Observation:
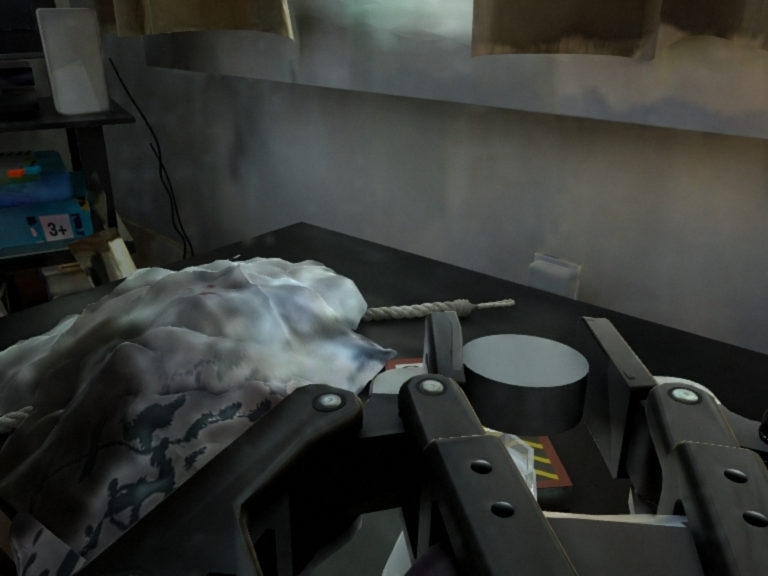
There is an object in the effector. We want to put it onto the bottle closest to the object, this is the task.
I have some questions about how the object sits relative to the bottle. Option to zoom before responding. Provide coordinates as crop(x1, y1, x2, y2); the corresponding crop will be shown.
crop(420, 310, 660, 550)
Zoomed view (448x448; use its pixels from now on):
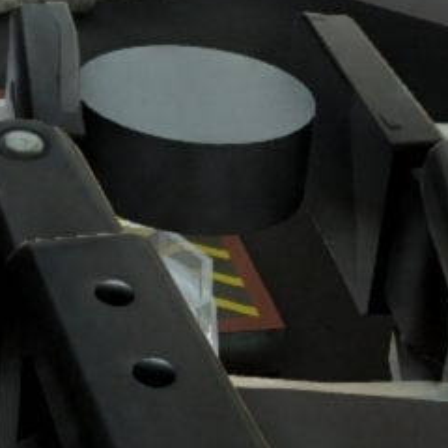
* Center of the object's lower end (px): (184, 175)
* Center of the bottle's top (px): (128, 268)
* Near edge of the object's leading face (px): (182, 234)
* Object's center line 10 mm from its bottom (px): (191, 104)
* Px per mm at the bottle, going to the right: 7.2
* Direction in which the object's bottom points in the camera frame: [-0.02, 0.95, 0.32]
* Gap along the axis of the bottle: 20.4 mm
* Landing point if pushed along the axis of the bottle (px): (172, 304)
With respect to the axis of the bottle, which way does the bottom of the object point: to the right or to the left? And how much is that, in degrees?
Left, 0.3°
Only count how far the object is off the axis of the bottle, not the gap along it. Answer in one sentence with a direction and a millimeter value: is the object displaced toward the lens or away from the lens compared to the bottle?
It is displaced 6.6 mm toward the lens.
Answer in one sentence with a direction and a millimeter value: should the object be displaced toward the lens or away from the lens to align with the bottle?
It should be displaced 6.6 mm away from the lens.
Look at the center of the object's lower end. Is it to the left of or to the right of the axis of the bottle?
Right
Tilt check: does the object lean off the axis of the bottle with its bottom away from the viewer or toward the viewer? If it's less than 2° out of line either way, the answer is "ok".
Toward
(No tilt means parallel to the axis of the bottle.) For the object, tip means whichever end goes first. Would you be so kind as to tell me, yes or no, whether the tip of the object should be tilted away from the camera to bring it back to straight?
Yes
